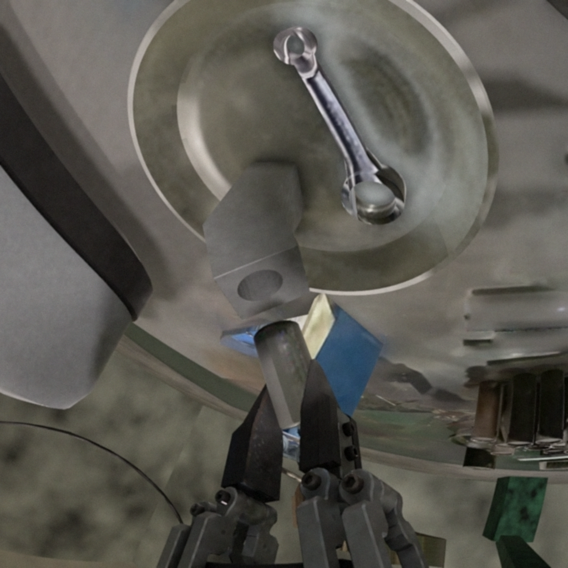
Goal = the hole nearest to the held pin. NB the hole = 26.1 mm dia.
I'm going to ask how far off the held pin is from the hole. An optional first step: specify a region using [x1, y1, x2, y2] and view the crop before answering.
[170, 240, 380, 450]
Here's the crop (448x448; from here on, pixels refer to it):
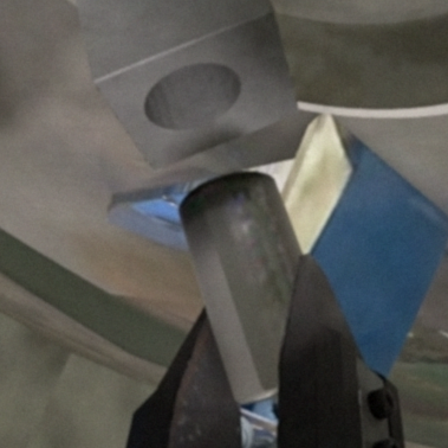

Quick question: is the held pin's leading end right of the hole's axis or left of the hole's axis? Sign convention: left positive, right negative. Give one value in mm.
0.3

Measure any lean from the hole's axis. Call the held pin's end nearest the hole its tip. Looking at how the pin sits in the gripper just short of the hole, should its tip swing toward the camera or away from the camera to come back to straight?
Its tip should swing 4° away from the camera.

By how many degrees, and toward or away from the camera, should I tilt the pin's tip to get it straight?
4 degrees, away from the camera.
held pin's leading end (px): x=226, y=195
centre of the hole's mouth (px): x=193, y=98
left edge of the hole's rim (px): x=145, y=115
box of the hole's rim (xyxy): [143, 62, 241, 130]
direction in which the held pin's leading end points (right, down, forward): [-0.30, -0.79, 0.54]
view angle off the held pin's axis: 66°
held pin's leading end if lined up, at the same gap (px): x=227, y=195
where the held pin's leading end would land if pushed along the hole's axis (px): x=192, y=98
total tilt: 4°
